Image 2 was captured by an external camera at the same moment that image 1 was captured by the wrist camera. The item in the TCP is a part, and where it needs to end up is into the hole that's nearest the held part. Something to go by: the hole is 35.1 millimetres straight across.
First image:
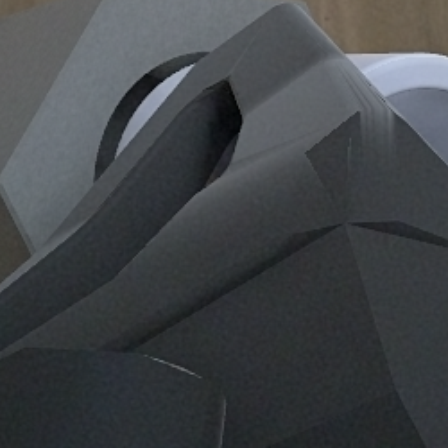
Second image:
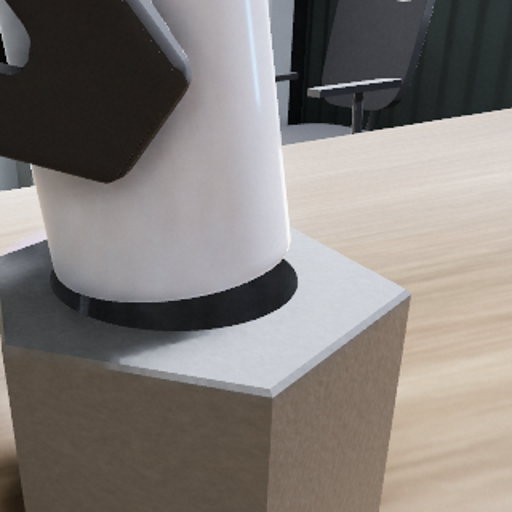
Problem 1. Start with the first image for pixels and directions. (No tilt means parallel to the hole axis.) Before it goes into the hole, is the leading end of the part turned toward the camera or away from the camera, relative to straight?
away
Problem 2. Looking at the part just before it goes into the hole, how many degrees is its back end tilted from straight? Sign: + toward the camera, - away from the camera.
+5°
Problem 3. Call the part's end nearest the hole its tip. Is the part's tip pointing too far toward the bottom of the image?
No
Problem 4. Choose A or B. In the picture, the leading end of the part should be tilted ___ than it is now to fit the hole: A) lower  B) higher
A
